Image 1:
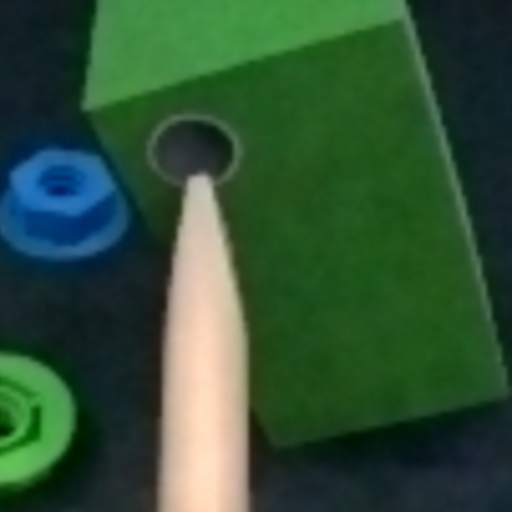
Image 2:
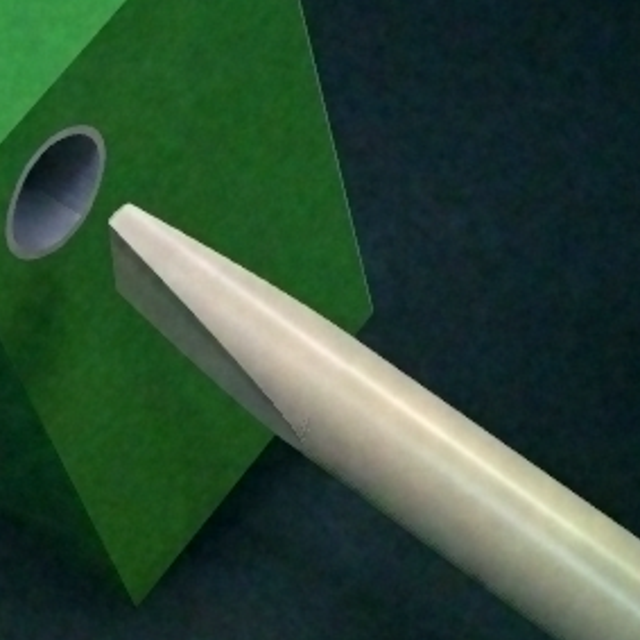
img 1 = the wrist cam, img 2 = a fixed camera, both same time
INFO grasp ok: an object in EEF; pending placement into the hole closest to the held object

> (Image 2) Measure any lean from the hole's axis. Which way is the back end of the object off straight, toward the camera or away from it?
Away from the camera, by 4°.

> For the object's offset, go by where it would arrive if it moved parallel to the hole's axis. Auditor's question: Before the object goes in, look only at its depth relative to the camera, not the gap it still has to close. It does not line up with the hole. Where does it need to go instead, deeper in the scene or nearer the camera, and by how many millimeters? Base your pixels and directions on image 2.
Nearer the camera, 5.0 mm

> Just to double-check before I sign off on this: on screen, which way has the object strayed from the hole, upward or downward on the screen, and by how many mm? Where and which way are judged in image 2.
Downward, 1.2 mm

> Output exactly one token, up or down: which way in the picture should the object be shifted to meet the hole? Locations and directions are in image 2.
up

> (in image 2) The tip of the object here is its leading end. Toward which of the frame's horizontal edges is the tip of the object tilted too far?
Toward the top edge

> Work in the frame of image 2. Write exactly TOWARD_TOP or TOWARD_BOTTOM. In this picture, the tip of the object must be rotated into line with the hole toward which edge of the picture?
TOWARD_BOTTOM
